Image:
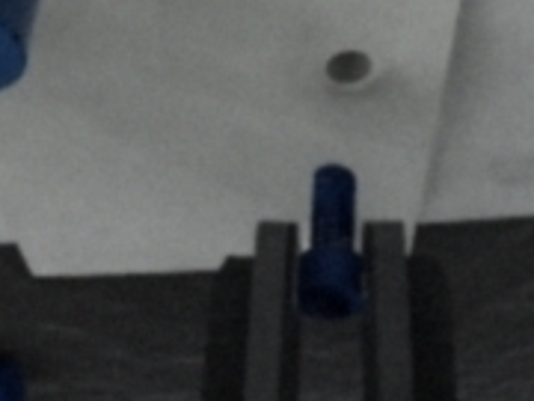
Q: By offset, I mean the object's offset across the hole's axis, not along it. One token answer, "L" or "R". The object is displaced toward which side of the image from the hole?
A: L

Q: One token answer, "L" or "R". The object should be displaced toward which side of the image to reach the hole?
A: R

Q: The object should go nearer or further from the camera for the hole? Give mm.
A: Nearer, 1.9 mm.

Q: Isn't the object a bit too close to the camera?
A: No

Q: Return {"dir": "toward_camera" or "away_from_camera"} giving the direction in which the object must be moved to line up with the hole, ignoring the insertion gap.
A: {"dir": "toward_camera"}

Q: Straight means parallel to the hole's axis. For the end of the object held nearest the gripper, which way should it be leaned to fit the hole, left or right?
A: right

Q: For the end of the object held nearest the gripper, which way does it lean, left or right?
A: left

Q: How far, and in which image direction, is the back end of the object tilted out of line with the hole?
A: 7° to the left
